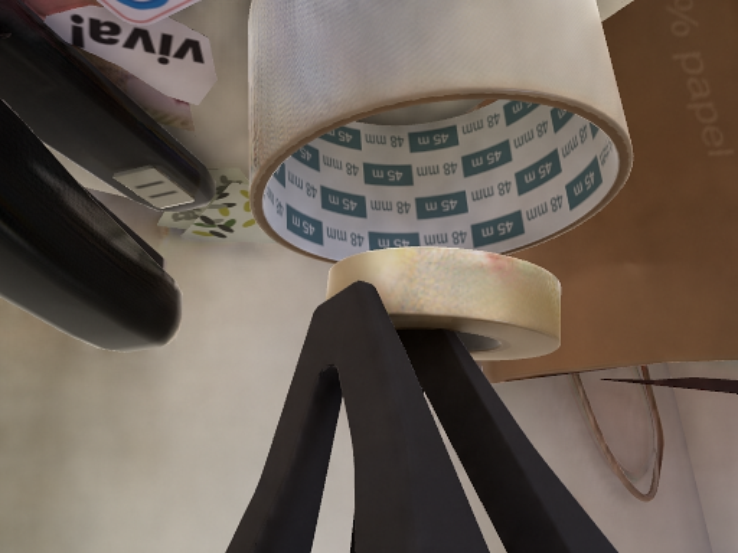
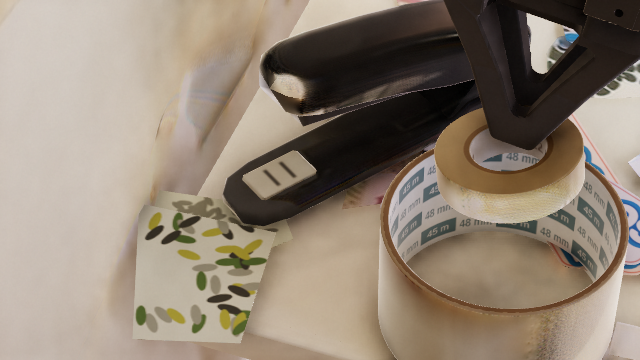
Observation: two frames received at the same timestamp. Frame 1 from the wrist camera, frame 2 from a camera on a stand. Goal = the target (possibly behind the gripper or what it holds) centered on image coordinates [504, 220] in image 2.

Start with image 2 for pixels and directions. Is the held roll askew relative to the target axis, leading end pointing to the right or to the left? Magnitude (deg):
right, 8°

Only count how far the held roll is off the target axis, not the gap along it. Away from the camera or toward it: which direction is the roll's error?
Away from the camera.

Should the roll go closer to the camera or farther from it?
Closer

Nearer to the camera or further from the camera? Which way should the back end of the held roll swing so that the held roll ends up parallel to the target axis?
nearer

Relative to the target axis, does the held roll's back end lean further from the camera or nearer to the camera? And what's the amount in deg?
further, 6°
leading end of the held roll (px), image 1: (442, 283)
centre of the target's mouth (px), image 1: (437, 205)
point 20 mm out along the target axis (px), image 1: (447, 291)
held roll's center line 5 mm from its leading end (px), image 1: (440, 306)
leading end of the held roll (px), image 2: (510, 177)
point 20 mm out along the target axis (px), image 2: (508, 177)
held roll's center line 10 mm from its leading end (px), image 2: (508, 152)
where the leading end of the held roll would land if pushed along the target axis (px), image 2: (506, 216)
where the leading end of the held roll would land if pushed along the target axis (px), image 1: (432, 203)
